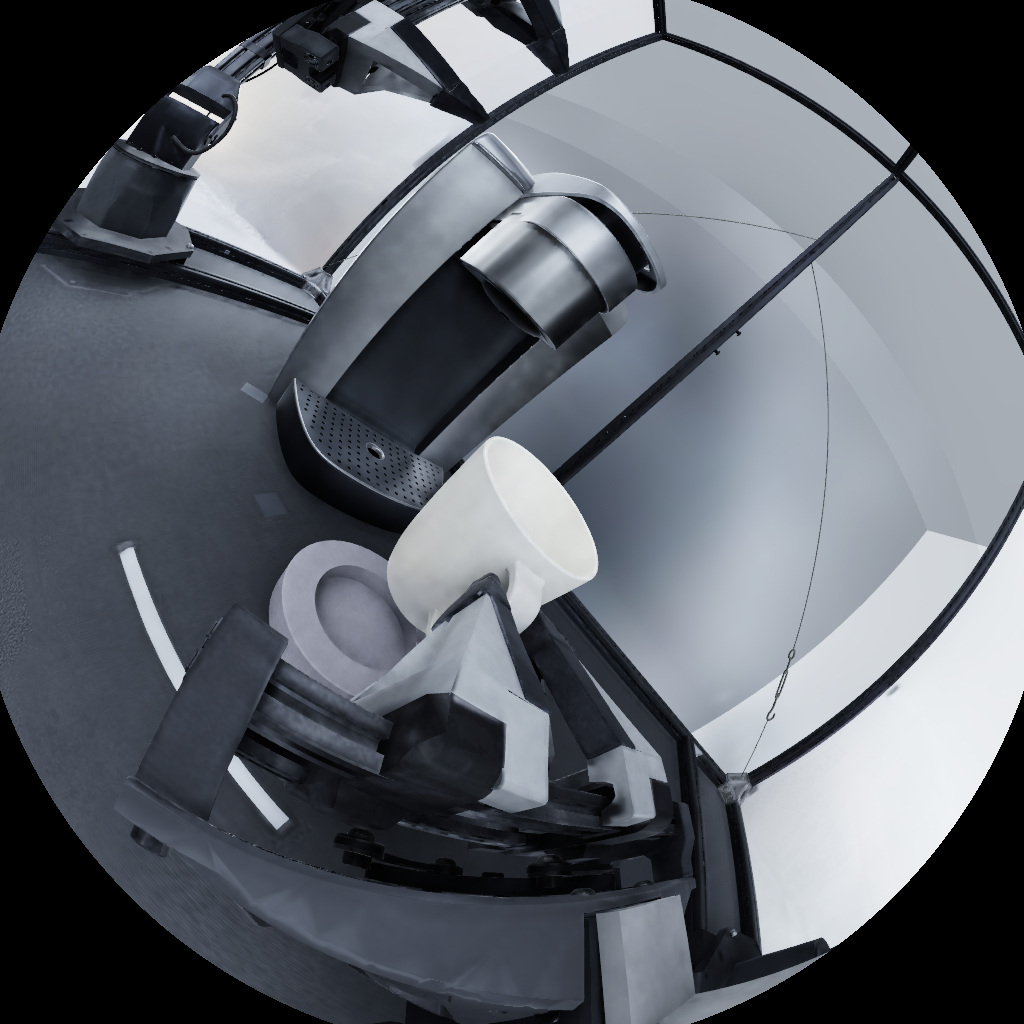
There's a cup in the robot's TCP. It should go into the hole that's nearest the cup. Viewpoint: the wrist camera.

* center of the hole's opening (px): (368, 614)
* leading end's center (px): (429, 590)
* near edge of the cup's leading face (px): (402, 616)
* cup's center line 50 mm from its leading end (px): (490, 545)
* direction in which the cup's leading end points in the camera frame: [-0.73, 0.56, 0.41]
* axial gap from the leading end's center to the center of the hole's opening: 33.1 mm
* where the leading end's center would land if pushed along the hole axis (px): (397, 618)
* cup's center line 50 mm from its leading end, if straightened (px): (490, 537)
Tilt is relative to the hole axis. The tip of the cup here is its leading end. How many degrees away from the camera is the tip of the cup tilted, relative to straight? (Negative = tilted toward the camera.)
7°
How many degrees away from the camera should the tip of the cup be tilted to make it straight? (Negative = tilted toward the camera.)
-7°
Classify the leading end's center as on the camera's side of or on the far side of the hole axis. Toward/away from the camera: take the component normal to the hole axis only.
far side
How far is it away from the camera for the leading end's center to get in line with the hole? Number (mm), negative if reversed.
-16.7
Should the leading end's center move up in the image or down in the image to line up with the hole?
up
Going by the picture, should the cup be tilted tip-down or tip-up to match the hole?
tip-down
